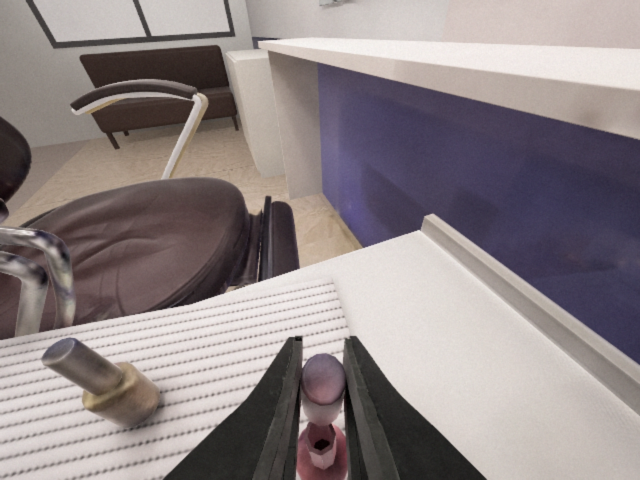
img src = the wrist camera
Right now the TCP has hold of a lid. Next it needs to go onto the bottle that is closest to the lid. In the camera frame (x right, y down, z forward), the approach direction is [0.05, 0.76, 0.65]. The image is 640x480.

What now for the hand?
Swing the lid's top 3° left and 6° toward the top of the picture, pivoting on its bottom. Shift the lid 1.1 mm left and 9.8 mm toward the bottom of the picture. Then slide it straight on.
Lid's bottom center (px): [321, 401]
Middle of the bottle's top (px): [319, 434]
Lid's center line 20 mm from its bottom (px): [322, 388]
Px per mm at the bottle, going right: 2.6
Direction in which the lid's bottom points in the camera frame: [-0.01, 0.69, 0.73]
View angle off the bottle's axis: 12°
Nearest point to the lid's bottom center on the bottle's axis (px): [319, 431]
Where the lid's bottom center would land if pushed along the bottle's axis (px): [322, 405]
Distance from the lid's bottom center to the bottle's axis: 9.9 mm
